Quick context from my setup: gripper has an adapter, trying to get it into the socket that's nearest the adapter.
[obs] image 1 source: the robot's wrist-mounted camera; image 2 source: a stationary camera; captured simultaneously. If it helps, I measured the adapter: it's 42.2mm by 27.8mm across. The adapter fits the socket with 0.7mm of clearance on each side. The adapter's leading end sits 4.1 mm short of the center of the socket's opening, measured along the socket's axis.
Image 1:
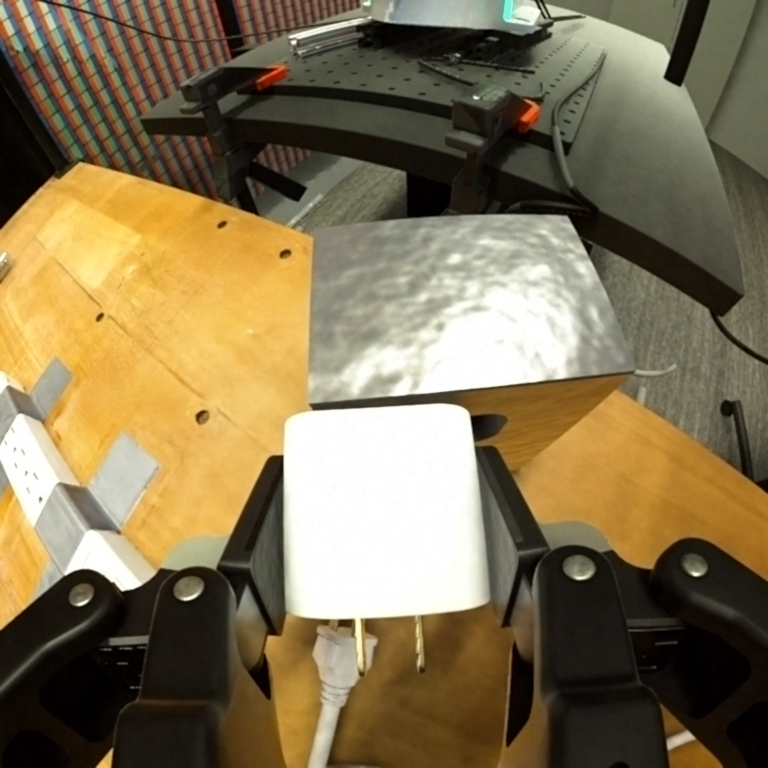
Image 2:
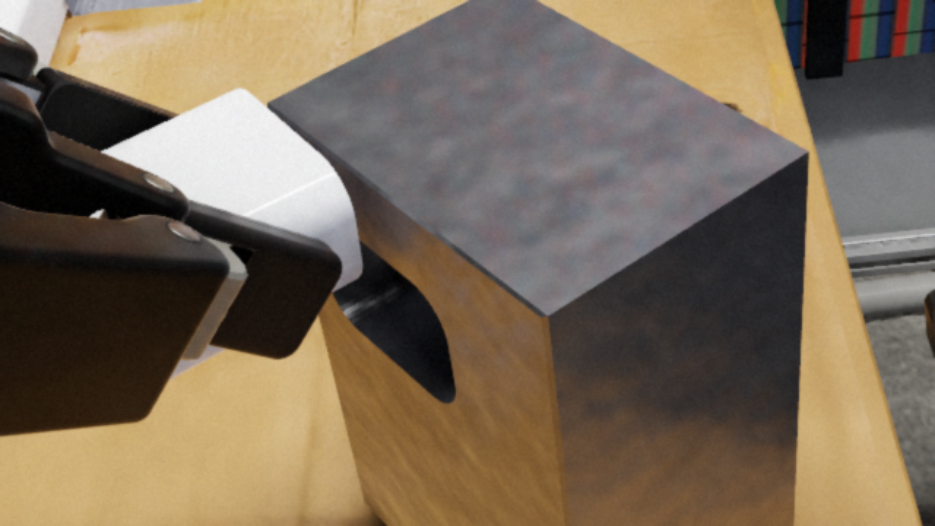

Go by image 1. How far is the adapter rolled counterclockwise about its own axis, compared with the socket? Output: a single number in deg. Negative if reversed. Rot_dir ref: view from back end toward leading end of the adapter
-3

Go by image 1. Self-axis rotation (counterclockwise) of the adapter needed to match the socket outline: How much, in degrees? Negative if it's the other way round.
3

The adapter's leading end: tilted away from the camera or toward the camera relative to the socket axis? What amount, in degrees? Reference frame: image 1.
1 degree away

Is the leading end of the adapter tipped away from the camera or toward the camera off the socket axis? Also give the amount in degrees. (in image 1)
1 degree away
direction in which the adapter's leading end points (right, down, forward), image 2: [0.80, -0.45, 0.40]
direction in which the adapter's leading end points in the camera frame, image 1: [-0.06, -0.90, 0.43]
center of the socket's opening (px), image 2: [382, 307]
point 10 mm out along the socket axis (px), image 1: [438, 467]
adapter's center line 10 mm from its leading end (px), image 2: [251, 205]
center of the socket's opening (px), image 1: [434, 435]

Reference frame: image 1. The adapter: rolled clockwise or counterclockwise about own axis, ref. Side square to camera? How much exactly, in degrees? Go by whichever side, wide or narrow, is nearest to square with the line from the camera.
1 degree counterclockwise

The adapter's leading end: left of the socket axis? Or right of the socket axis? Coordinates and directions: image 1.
left
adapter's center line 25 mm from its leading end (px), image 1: [383, 533]
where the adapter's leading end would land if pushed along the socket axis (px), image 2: [315, 172]
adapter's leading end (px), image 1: [377, 428]
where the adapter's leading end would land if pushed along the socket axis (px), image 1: [376, 412]

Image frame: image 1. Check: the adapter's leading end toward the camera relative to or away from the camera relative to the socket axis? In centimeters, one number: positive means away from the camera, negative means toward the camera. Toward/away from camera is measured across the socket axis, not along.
-2.5

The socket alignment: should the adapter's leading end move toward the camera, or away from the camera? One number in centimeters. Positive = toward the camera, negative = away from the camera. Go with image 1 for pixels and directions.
-2.5
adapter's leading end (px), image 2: [297, 181]

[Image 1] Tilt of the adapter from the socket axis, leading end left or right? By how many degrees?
1 degree right

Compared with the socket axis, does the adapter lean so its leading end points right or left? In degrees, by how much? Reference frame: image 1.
1 degree right
